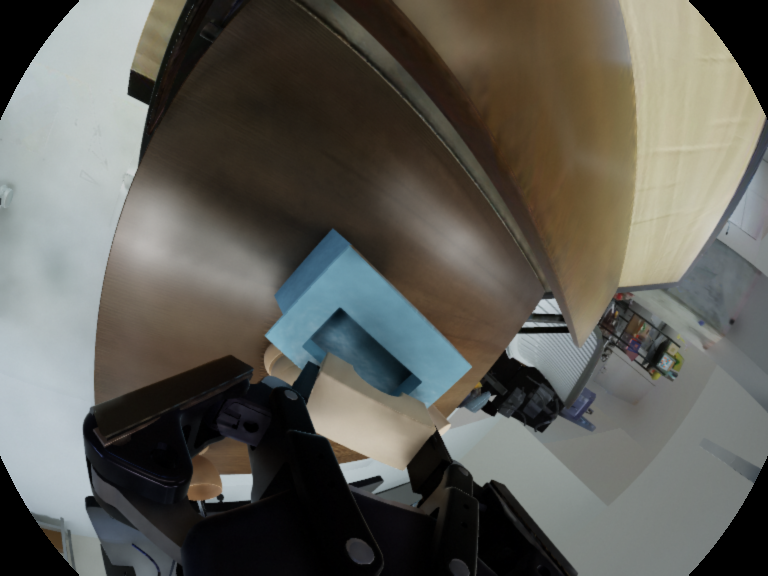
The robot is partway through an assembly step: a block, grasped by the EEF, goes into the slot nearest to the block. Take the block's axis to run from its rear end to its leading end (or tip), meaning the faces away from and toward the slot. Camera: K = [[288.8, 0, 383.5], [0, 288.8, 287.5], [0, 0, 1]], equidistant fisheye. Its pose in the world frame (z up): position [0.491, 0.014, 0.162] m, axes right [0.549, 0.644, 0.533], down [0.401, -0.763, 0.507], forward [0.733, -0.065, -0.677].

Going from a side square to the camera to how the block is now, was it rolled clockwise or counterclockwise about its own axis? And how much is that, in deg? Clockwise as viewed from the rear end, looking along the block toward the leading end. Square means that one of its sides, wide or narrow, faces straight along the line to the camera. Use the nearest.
clockwise, 31°
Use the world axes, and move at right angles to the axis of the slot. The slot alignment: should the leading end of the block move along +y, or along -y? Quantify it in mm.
+y, 14.6 mm
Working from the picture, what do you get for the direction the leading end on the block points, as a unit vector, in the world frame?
[0.66, -0.05, -0.75]
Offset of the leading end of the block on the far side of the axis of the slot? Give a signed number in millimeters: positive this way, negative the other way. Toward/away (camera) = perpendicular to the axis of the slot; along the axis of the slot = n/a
19.2
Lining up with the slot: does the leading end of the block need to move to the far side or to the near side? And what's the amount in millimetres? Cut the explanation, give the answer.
near side, 19.2 mm
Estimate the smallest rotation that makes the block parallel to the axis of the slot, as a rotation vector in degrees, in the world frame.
[2, 3, 2]
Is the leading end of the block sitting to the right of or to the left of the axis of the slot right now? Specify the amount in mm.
right, 0.2 mm
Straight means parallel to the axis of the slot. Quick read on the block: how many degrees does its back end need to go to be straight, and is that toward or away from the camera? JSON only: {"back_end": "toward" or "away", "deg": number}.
{"back_end": "away", "deg": 4}
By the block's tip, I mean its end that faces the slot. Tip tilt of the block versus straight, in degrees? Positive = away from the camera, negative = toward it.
+4°
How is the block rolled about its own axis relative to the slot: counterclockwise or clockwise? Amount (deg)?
counterclockwise, 13°
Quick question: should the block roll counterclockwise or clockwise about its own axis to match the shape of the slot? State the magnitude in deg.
clockwise, 13°
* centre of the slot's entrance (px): [363, 365]
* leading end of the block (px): [364, 399]
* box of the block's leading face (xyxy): [302, 350, 424, 440]
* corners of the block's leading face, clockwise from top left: [328, 350], [424, 402], [396, 440], [302, 393]
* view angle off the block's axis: 26°
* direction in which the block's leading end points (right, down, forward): [-0.07, -0.07, 0.99]
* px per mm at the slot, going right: 1.9
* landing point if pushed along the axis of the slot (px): [364, 396]
